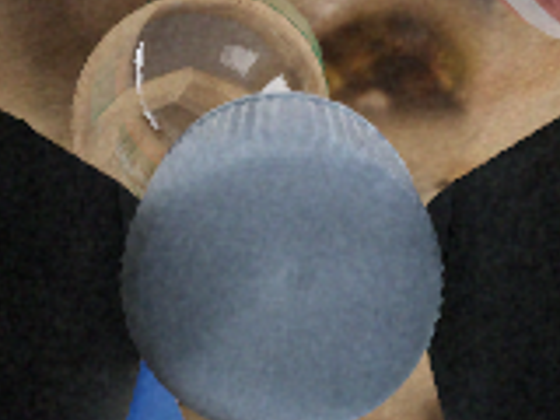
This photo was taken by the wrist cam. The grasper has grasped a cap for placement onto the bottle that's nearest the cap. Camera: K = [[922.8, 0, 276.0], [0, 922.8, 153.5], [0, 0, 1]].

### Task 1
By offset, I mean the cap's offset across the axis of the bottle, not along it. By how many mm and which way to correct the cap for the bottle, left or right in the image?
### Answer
14.3 mm left
